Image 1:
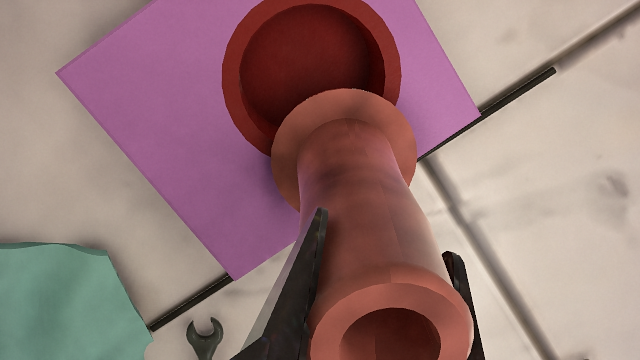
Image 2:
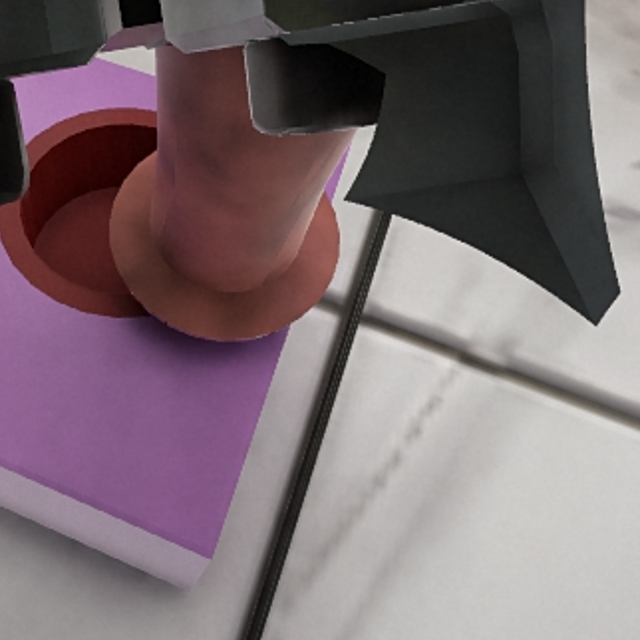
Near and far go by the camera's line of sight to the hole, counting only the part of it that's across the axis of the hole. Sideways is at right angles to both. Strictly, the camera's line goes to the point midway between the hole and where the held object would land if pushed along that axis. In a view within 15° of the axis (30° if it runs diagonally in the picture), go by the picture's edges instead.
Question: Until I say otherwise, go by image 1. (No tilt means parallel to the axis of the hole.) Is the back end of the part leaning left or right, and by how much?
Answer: Left, 6°

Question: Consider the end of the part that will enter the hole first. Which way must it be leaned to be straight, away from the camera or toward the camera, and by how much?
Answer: Away from the camera, 2°

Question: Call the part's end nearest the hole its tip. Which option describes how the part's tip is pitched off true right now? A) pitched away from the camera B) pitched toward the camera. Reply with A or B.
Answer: B

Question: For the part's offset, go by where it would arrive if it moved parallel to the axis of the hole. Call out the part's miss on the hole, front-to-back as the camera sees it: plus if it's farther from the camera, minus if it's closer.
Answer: +22.6 mm

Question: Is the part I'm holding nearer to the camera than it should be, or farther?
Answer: It's farther than it should be.
